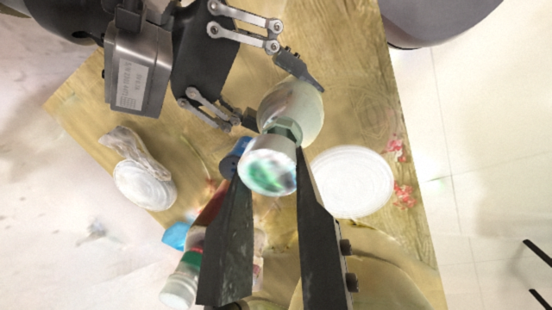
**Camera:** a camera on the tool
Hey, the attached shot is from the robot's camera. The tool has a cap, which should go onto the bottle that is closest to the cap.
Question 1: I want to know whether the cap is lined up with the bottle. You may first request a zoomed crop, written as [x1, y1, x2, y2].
[210, 90, 320, 200]
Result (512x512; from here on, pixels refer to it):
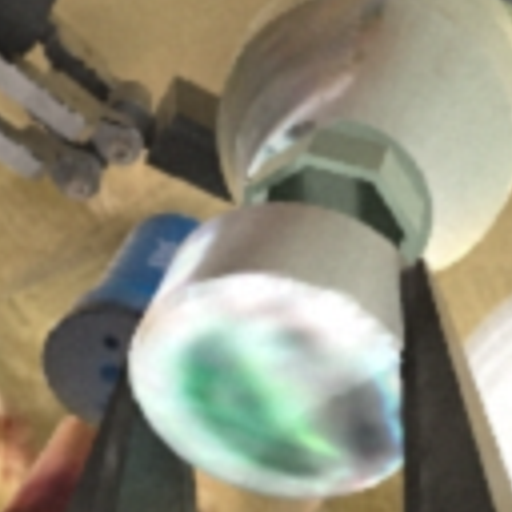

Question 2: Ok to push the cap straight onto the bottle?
Not yet. Swing the cap's tail end 4 deg left and 9 deg to the near side, pivoting on its leading end. Then guide it straight on.
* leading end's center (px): x=298, y=315
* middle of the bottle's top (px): x=323, y=245
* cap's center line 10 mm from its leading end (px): x=282, y=376
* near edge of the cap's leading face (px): x=339, y=206
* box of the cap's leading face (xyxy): [167, 198, 433, 412]
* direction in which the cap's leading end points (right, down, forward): [0.15, -0.61, 0.78]
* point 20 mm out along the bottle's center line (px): x=295, y=320
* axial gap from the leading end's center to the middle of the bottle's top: 0.0194 m
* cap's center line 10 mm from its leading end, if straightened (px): x=280, y=363
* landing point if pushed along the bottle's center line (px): x=324, y=243
